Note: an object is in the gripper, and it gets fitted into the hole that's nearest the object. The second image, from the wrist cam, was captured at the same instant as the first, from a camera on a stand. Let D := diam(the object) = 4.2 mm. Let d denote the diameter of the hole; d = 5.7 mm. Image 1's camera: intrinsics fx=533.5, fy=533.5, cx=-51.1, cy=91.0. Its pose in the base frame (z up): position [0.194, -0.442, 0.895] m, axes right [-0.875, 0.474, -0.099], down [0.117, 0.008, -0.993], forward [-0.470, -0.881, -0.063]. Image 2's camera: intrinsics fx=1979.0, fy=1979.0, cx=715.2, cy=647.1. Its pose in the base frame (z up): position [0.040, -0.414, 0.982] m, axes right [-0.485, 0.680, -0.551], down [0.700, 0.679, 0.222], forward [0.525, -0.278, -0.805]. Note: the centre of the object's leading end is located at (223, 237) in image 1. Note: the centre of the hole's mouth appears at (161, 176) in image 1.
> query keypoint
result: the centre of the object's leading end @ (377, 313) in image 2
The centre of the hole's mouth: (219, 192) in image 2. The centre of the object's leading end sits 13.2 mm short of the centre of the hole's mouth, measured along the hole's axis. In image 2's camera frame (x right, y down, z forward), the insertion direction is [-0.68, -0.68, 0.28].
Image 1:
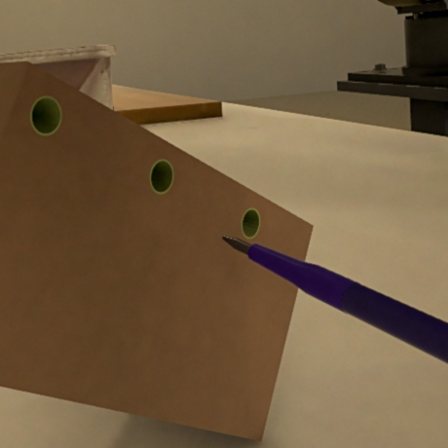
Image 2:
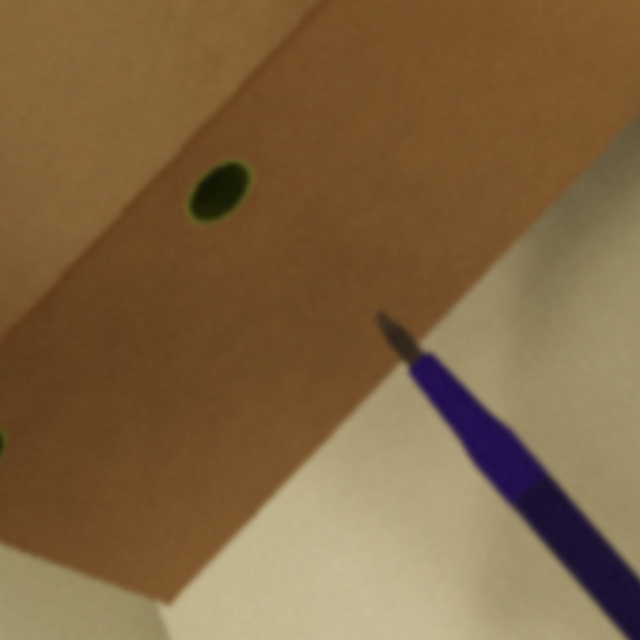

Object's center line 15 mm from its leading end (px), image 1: (316, 281)
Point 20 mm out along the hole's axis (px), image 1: (272, 196)
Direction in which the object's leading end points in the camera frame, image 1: [-0.34, -0.13, 0.93]
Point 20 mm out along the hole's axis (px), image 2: (379, 353)
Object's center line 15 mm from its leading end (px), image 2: (495, 450)
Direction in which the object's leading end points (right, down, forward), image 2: [-0.65, -0.75, 0.11]
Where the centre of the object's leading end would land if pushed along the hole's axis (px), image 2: (276, 213)
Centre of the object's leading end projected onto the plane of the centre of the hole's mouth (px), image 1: (155, 219)
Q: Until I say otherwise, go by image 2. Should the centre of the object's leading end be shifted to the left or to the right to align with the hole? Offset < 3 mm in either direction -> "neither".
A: neither
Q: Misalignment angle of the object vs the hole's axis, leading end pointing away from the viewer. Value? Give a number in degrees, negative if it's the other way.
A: -10
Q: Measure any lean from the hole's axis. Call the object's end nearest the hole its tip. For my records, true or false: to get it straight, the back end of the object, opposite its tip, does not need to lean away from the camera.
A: True
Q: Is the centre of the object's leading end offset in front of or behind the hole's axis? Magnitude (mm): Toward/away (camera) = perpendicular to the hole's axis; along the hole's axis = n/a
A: 7.4 mm behind
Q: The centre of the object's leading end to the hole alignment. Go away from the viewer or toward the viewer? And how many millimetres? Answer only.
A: 7.4 mm toward
